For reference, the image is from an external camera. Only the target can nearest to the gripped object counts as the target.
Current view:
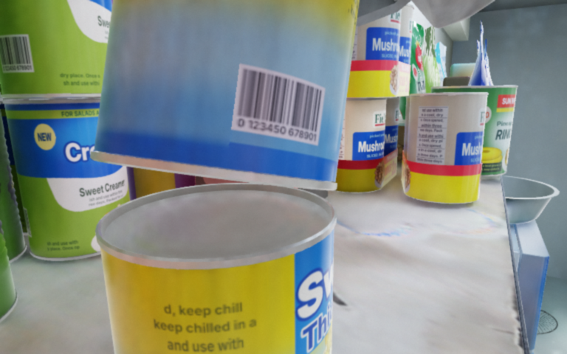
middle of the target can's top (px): [221, 210]
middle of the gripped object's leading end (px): [220, 174]
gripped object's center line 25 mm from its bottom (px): [230, 98]
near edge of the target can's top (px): [224, 260]
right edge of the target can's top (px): [332, 202]
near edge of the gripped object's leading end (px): [226, 180]
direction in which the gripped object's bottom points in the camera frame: [-0.13, 0.99, 0.01]
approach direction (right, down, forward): [0.02, 0.97, 0.23]
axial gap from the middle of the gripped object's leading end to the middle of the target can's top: 11.9 mm
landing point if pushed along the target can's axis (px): [222, 209]
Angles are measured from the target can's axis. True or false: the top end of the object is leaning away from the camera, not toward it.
True
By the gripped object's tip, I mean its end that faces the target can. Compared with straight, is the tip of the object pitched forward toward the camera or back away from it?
The tip is pitched forward toward the camera.
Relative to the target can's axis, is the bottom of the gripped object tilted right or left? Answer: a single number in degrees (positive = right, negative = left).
-10
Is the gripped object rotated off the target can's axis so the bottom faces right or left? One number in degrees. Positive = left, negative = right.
+10
